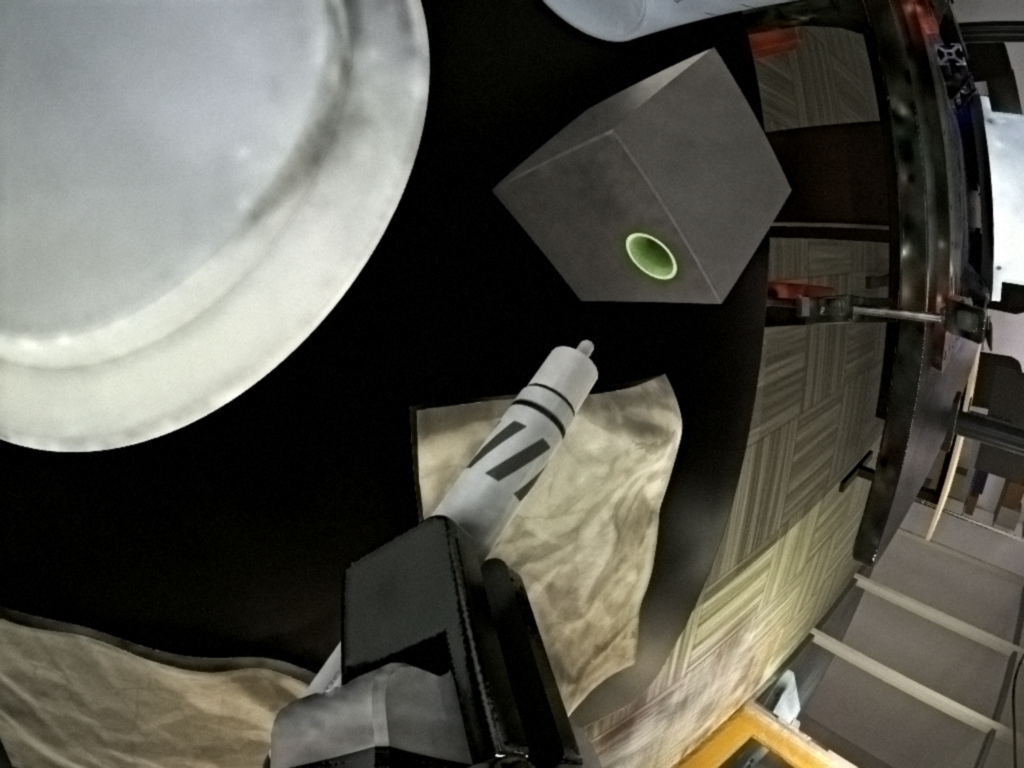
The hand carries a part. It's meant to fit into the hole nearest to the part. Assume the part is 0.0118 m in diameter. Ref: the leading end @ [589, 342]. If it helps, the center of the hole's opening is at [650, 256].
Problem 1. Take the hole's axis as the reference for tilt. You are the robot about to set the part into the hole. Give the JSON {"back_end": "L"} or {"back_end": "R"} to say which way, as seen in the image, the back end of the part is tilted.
{"back_end": "R"}
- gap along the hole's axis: 28 mm
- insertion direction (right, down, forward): [0.64, -0.74, 0.20]
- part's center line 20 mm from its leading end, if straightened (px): [530, 413]
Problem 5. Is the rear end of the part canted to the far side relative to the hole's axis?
no
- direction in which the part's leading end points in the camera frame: [0.53, -0.71, 0.46]
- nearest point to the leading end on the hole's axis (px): [583, 338]
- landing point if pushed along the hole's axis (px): [656, 259]
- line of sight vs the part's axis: 53 degrees
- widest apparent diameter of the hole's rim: 52 px
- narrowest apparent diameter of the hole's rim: 29 px
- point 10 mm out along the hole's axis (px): [628, 284]
